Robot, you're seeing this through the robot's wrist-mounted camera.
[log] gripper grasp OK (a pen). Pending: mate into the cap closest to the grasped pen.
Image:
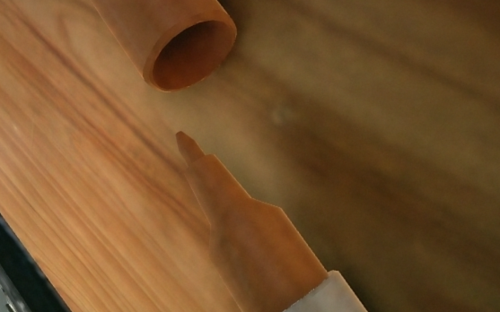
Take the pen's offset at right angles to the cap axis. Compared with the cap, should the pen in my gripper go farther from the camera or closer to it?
It should go closer to the camera.
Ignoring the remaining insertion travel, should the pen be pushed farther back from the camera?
No.
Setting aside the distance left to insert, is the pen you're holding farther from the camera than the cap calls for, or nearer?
Farther
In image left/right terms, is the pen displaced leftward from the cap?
Yes
